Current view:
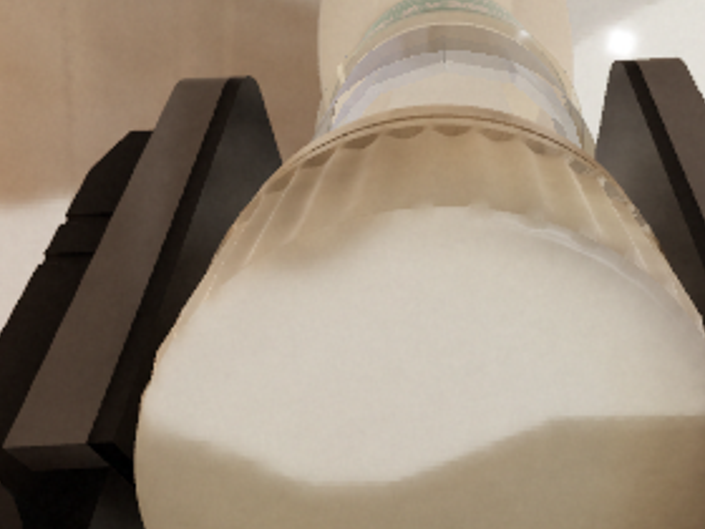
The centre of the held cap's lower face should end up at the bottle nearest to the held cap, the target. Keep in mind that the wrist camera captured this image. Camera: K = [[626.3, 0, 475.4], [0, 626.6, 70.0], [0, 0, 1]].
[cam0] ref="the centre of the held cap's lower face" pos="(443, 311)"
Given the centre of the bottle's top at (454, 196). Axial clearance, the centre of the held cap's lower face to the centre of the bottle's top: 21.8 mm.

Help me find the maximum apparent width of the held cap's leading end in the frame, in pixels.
435
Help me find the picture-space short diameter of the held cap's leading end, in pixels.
384
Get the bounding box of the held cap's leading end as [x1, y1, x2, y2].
[223, 103, 657, 489]
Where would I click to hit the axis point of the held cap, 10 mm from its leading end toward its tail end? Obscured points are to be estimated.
(443, 387)
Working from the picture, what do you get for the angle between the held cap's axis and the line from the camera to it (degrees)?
34
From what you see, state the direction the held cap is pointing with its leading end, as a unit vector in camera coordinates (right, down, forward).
[-0.05, -0.22, 0.97]
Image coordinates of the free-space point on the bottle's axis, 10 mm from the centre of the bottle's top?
(457, 234)
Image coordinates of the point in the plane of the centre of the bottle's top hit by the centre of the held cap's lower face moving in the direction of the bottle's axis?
(442, 208)
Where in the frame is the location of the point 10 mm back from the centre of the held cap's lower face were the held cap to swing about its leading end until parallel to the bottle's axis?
(444, 388)
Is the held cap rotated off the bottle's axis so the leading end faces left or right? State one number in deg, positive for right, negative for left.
+1
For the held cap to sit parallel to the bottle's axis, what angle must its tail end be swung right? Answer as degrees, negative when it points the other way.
+1
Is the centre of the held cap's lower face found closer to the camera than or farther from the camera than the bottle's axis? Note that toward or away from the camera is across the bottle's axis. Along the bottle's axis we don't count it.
Farther
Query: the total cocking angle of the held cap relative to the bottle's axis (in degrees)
1
